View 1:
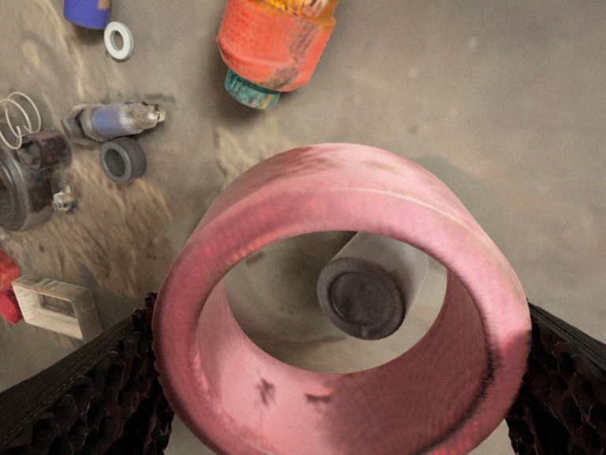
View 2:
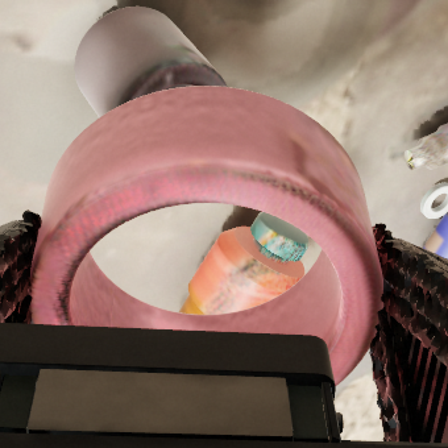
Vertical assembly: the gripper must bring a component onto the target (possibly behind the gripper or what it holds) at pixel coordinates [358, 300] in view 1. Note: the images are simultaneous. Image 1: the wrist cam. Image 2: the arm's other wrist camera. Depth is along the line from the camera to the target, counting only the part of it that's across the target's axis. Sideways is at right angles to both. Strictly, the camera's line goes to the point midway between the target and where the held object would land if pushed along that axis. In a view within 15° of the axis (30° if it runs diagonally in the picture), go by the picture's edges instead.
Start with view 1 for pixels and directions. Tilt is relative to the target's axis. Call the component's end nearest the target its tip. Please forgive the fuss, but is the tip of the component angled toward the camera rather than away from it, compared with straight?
No
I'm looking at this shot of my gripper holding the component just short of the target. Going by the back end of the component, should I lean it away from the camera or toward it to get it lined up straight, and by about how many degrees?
Away from the camera, 13°
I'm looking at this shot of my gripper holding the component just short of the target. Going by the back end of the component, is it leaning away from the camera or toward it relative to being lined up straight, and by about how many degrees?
Toward the camera, 13°
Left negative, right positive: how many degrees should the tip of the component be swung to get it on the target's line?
21°
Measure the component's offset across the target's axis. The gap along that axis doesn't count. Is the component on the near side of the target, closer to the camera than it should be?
Yes
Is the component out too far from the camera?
No
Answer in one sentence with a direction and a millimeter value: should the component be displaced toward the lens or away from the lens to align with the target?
It should be displaced 13.6 mm away from the lens.
